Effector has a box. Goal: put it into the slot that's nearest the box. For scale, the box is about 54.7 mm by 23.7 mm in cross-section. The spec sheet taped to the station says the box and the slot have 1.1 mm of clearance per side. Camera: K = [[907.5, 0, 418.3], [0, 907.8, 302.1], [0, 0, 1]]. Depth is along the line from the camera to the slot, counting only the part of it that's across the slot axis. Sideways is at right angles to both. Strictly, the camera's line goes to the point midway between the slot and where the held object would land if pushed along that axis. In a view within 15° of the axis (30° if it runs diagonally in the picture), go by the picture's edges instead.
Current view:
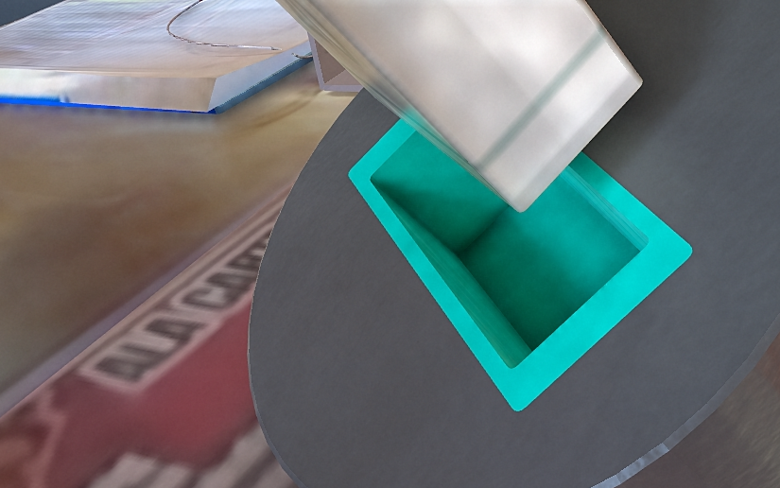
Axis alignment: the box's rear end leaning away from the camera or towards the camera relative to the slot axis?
Away
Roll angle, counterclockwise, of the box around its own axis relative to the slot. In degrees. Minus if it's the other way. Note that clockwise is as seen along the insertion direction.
5
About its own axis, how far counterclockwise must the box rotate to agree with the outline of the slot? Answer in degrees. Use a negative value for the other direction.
-5
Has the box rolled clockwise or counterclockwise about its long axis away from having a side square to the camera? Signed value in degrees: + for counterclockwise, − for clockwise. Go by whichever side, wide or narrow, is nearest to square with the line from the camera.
9
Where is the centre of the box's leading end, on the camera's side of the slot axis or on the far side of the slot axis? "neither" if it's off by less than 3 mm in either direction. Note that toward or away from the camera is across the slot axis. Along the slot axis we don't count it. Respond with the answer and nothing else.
Far side
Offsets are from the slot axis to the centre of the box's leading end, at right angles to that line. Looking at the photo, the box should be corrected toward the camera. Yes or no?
Yes
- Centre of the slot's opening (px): (487, 204)
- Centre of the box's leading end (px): (488, 90)
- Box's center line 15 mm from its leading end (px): (429, 25)
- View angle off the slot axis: 49 degrees
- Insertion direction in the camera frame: [0.59, 0.46, 0.67]
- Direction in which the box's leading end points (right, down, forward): [0.62, 0.50, 0.61]
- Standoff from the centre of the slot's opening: 10 mm
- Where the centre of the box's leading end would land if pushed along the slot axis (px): (519, 126)
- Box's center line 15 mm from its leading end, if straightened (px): (432, 27)
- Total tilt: 4 degrees
